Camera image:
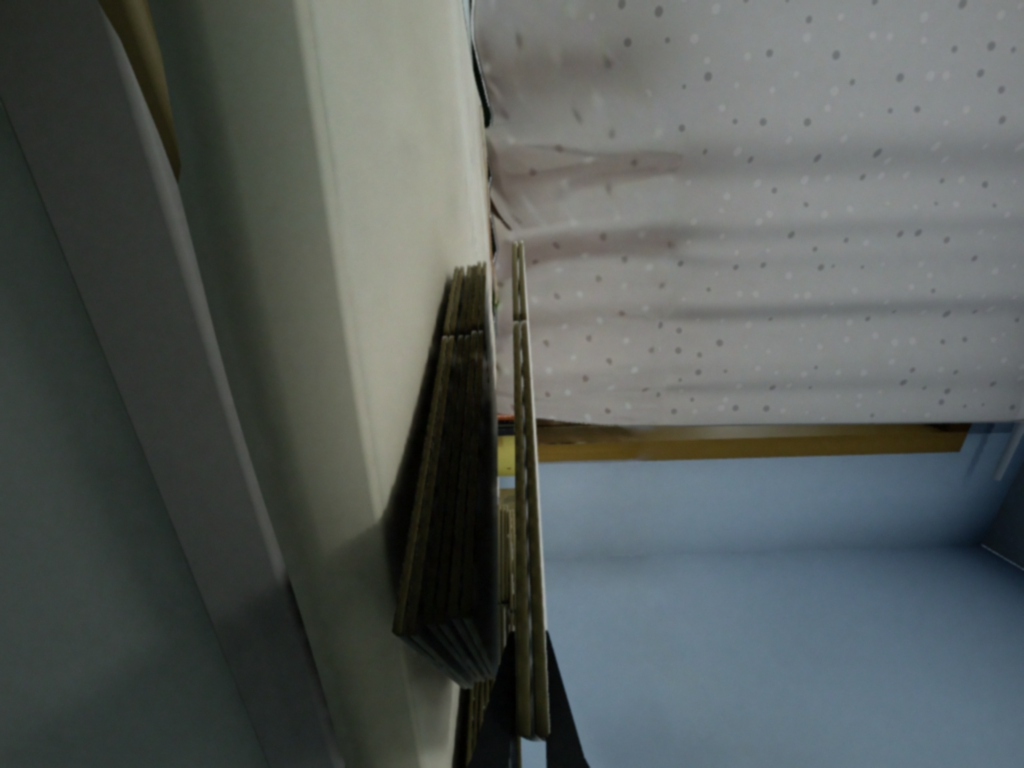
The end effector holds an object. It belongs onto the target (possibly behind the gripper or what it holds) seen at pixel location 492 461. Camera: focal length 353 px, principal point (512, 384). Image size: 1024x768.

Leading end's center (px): (525, 474)
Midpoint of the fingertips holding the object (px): (529, 628)
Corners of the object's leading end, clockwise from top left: (512, 241), (528, 420), (541, 738), (512, 763)
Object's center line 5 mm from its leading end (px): (534, 473)
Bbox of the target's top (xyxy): [472, 260, 498, 679]
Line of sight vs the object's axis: 88°
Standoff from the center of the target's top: 20.3 mm
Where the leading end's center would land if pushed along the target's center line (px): (490, 475)
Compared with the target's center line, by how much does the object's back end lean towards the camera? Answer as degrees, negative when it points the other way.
5
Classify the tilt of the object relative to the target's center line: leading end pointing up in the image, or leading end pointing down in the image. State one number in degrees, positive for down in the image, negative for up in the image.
1
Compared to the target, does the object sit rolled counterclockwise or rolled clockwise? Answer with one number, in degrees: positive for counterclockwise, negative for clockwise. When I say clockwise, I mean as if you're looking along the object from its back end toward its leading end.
0
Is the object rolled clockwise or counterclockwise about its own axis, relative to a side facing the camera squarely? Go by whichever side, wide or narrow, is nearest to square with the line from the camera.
Clockwise
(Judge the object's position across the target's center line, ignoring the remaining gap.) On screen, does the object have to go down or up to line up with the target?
Up
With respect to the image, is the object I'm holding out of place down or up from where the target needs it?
down
